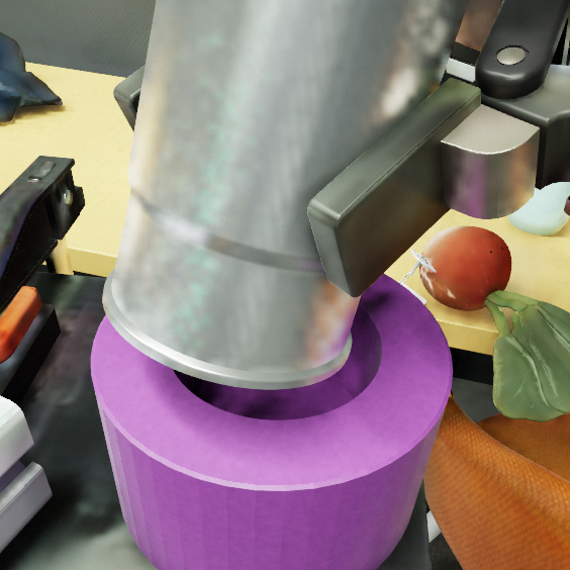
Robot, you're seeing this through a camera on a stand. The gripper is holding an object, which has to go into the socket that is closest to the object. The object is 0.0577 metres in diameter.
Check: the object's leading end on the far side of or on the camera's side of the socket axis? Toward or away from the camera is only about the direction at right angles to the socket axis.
Camera's side

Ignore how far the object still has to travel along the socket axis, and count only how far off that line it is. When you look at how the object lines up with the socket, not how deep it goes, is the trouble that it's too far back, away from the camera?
No

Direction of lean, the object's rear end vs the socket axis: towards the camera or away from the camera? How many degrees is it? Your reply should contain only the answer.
Away, 10°

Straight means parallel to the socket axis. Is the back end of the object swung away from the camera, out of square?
Yes

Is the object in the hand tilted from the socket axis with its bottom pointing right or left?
Left

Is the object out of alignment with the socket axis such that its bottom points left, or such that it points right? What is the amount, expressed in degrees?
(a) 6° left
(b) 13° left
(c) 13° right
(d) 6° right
b

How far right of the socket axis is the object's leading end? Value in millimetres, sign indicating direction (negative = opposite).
-11.2
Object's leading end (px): [232, 313]
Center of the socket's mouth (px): [276, 338]
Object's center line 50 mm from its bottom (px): [289, 96]
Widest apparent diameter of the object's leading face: 253 px
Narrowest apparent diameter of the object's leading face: 121 px
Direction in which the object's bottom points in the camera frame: [-0.28, 0.84, 0.46]
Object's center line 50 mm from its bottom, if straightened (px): [229, 98]
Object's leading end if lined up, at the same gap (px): [278, 278]
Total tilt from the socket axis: 17°
